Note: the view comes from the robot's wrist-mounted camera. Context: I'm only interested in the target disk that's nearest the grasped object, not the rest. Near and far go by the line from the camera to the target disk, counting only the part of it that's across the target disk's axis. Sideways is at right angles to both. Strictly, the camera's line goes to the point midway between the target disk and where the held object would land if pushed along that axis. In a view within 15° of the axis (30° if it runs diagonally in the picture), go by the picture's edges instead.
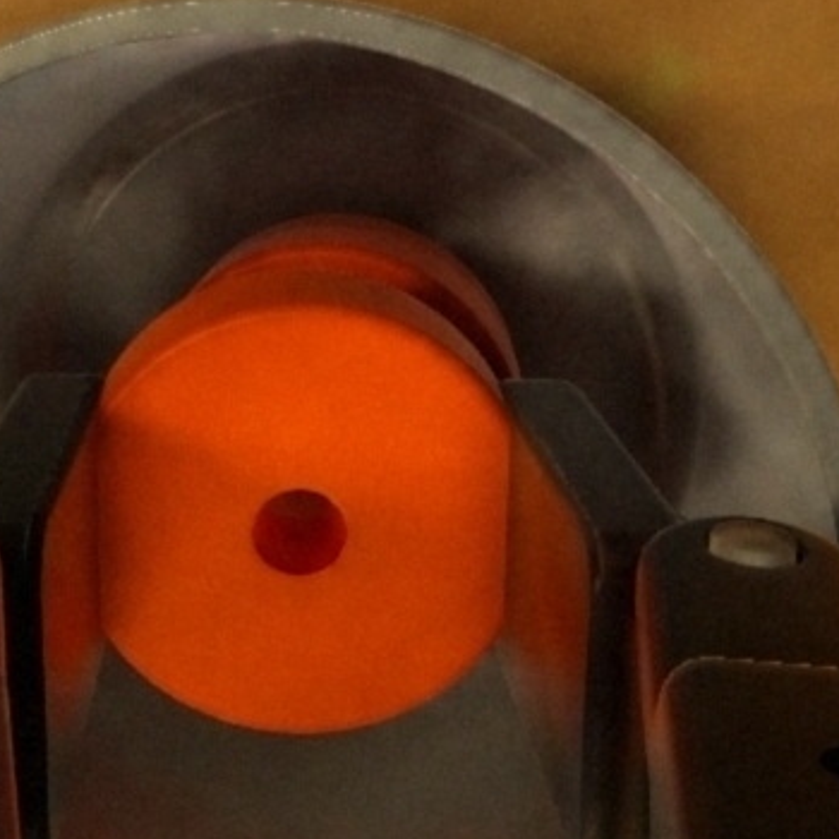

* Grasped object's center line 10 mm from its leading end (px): (303, 529)

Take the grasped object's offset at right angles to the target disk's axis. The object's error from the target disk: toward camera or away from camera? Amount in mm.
Toward camera, 1 mm.
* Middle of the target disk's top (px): (324, 437)

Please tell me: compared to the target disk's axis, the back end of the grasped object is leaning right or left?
Right
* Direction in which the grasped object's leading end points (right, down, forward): [0.02, -0.22, 0.97]
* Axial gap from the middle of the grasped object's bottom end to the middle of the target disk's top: 14 mm
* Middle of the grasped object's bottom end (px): (299, 473)

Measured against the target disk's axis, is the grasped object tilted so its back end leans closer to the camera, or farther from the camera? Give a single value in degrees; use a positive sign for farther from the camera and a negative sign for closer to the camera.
1
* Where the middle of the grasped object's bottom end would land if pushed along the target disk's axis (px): (322, 420)
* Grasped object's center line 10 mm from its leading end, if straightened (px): (281, 517)
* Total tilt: 11 deg
